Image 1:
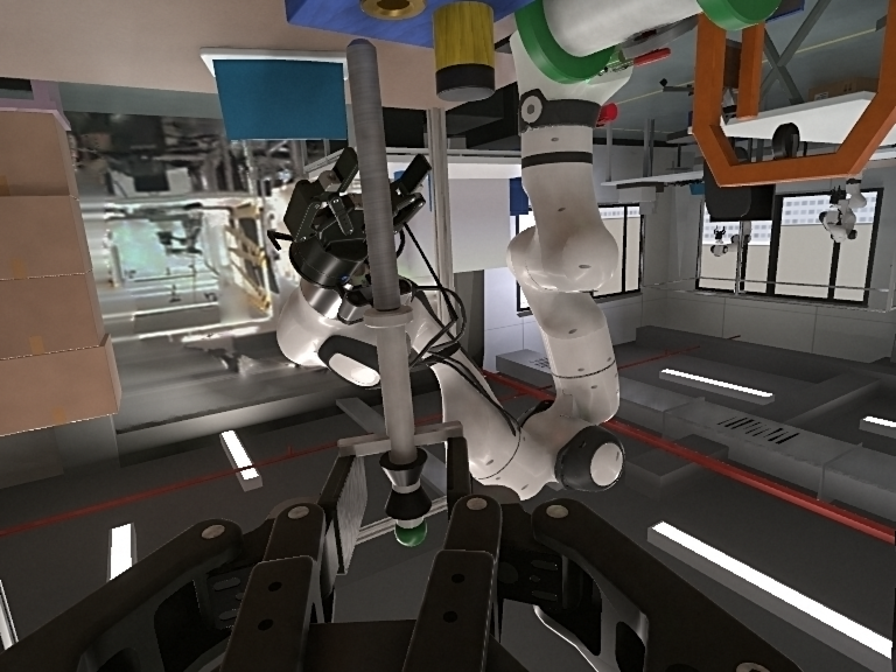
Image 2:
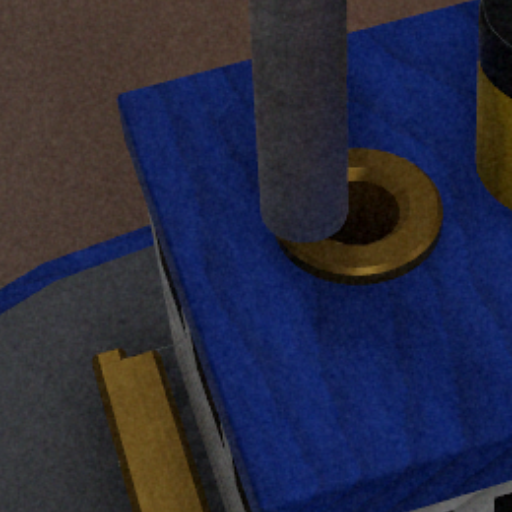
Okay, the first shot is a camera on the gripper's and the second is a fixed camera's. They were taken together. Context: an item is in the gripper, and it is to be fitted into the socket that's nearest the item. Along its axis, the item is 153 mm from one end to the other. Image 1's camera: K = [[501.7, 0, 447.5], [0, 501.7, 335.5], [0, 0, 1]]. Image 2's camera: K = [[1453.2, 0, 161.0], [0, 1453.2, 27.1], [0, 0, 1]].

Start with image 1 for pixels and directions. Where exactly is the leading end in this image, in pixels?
(360, 41)

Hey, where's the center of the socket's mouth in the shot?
(393, 7)

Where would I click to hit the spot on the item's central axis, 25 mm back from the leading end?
(370, 142)

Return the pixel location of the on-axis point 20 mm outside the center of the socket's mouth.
(399, 91)

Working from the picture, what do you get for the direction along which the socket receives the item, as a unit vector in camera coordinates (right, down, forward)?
[-0.05, -0.97, -0.22]

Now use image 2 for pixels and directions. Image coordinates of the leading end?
(304, 222)

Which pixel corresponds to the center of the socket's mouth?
(356, 205)

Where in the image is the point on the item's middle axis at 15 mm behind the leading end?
(300, 106)

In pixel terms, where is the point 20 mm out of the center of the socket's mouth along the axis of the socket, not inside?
(348, 56)

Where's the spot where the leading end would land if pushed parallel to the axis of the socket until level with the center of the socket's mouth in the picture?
(308, 271)

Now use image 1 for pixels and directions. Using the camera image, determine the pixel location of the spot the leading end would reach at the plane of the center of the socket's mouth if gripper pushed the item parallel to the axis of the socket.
(357, 11)

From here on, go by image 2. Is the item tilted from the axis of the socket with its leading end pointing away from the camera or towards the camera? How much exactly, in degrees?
0 degrees

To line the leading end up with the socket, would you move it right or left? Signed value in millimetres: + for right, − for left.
5

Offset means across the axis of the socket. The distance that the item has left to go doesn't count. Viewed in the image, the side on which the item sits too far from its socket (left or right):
Left

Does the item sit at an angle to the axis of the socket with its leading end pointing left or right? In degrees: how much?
2 degrees left

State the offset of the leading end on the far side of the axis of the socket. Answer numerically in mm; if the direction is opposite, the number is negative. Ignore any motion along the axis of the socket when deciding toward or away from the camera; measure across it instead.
-8

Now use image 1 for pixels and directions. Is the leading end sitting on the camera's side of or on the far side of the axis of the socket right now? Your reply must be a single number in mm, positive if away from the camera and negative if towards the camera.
2
